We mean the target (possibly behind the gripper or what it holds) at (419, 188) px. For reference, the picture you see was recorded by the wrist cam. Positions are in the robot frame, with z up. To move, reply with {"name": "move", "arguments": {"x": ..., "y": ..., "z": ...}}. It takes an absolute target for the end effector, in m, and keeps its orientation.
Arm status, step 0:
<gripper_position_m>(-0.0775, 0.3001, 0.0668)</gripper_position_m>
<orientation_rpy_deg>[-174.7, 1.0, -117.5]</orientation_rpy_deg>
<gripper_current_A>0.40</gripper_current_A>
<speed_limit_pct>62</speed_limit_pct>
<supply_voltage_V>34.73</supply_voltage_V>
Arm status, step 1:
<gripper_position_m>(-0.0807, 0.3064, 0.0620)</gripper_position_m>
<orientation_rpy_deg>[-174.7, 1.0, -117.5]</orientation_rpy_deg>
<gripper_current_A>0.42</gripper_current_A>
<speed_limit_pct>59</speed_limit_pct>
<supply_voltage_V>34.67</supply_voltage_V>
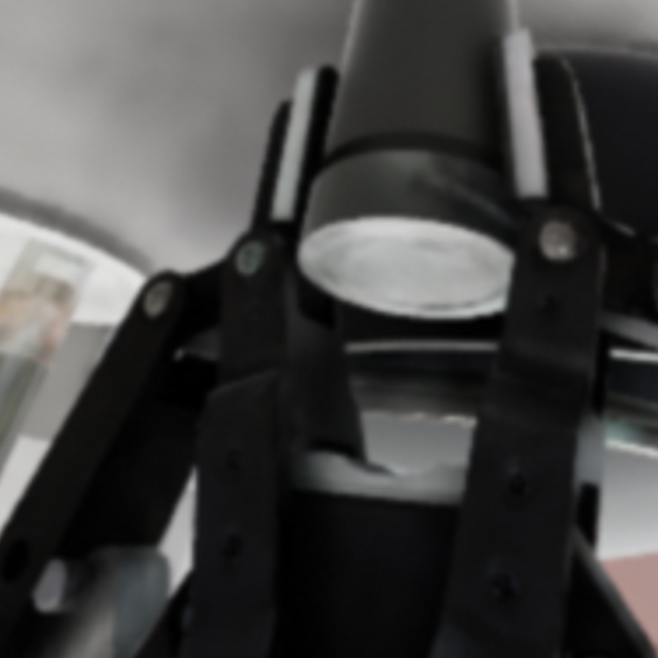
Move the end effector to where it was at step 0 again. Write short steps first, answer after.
Now at (-0.0807, 0.3064, 0.0620)
Move by (0.0032, -0.0063, 0.0048)
x: -0.0807 + 0.0032 = -0.0775
y: 0.3064 - 0.0063 = 0.3001
z: 0.0620 + 0.0048 = 0.0668
Answer: {"name": "move", "arguments": {"x": -0.0775, "y": 0.3001, "z": 0.0668}}
